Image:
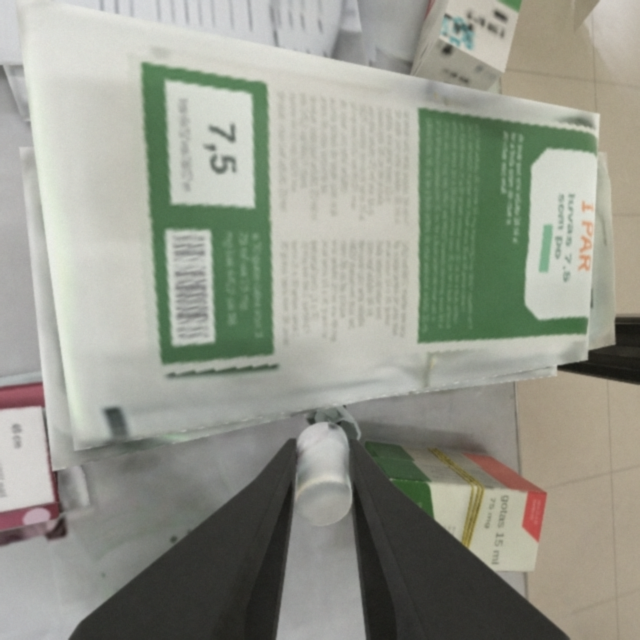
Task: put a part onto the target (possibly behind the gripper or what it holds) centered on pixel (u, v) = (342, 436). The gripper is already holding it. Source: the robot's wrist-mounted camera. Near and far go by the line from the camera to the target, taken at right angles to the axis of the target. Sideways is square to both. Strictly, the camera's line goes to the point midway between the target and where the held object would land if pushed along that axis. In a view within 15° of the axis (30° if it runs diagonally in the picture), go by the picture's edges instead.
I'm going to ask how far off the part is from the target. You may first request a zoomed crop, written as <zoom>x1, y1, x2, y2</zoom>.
<zoom>260, 400, 400, 540</zoom>
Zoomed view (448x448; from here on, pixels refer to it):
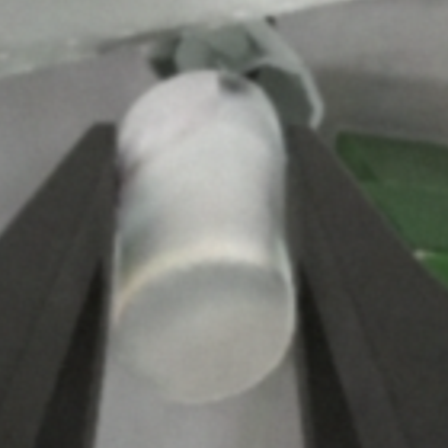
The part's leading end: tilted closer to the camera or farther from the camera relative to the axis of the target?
Closer
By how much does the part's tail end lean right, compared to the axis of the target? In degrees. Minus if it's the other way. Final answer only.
-14
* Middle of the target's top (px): [265, 115]
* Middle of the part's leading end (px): [198, 137]
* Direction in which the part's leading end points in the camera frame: [-0.01, -0.19, 0.98]
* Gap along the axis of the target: 3.9 mm
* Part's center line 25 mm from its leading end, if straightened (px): [245, 251]
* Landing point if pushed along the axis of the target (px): [192, 124]
